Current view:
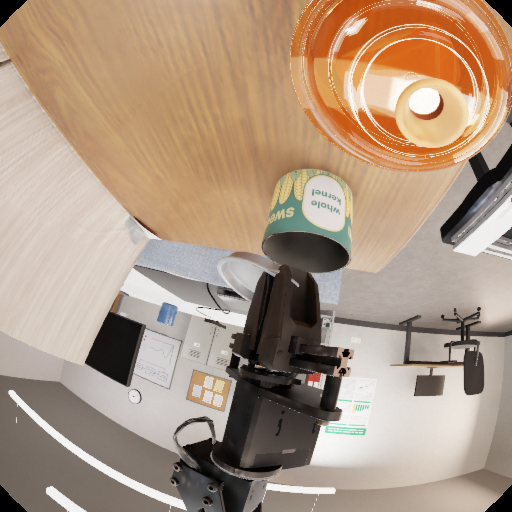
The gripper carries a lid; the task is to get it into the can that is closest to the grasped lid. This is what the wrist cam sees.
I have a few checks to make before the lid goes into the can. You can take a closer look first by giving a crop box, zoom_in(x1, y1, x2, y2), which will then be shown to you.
zoom_in(170, 140, 400, 370)
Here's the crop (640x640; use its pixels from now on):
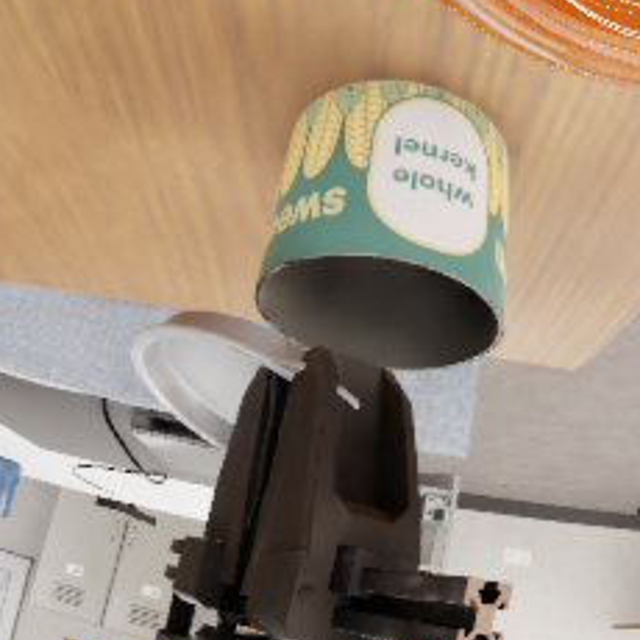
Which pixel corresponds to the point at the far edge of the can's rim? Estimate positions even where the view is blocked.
[362, 363]
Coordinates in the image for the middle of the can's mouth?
[377, 319]
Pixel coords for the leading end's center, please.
[265, 390]
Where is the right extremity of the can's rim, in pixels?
[493, 341]
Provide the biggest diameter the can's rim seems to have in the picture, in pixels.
240 px
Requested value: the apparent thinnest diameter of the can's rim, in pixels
106 px
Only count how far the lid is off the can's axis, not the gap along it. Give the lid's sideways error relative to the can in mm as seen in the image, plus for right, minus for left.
-24.4 mm
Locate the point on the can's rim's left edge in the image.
[258, 297]
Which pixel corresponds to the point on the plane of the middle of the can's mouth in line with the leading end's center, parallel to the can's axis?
[284, 302]
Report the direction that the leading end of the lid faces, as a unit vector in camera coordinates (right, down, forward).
[0.47, -0.76, 0.46]
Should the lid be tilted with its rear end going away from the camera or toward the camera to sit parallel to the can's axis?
Away
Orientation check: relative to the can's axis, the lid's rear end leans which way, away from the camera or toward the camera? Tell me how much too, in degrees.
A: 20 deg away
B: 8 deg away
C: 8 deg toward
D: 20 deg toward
C
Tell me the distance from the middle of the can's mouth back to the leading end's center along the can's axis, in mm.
24.3 mm
